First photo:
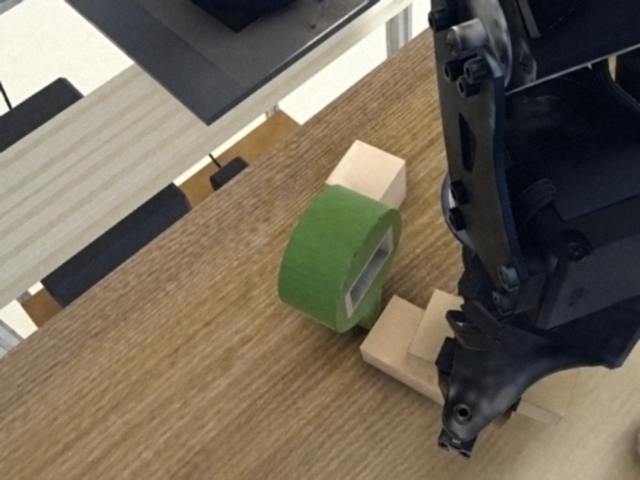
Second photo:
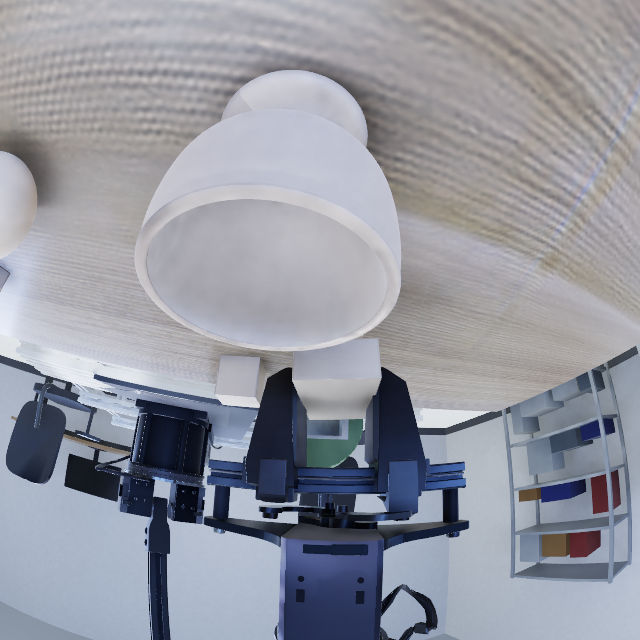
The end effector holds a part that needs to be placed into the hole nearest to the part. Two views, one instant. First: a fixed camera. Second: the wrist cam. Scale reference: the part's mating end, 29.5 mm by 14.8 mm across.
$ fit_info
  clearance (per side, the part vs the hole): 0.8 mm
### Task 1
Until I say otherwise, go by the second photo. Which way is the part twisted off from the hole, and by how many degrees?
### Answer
Counterclockwise, 2°
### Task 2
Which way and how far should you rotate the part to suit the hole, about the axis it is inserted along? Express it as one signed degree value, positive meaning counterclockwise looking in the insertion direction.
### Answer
-2°
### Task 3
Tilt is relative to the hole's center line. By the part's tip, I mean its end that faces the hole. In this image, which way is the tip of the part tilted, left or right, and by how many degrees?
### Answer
Right, 5 degrees
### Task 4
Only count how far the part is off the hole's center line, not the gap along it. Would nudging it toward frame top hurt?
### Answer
Yes
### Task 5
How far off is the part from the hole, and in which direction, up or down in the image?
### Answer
2.2 mm up
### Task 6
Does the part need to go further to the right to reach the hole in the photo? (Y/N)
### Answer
N
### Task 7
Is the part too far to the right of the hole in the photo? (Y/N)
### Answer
Y
